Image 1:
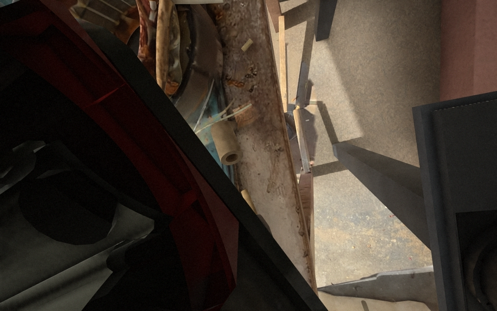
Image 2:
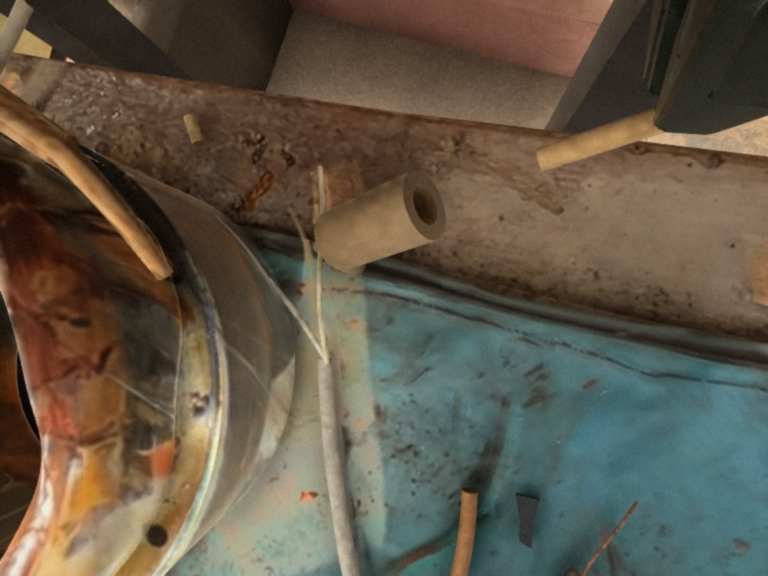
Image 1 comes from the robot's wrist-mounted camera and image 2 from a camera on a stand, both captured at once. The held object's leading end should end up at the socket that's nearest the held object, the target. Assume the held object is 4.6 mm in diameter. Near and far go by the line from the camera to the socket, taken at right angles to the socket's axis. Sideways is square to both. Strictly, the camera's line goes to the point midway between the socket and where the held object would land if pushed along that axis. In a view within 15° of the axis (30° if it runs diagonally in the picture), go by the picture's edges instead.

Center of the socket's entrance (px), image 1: (232, 158)
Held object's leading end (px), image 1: (244, 190)
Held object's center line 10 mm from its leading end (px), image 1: (250, 204)
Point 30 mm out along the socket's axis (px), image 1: (245, 194)
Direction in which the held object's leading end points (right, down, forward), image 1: [-0.37, -0.82, 0.43]
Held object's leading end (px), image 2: (539, 159)
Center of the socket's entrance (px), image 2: (425, 205)
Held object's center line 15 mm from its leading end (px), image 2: (626, 131)
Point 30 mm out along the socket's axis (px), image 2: (552, 154)
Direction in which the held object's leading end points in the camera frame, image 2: [-0.83, 0.18, 0.53]
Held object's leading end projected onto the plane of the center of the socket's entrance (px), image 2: (425, 205)
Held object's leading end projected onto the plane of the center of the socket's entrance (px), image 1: (232, 158)
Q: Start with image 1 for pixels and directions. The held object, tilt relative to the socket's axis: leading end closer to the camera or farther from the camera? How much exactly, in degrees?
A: Closer, 7°
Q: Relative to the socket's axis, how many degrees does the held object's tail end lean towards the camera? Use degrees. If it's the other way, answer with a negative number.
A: -7
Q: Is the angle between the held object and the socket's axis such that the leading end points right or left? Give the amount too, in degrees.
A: Left, 2°
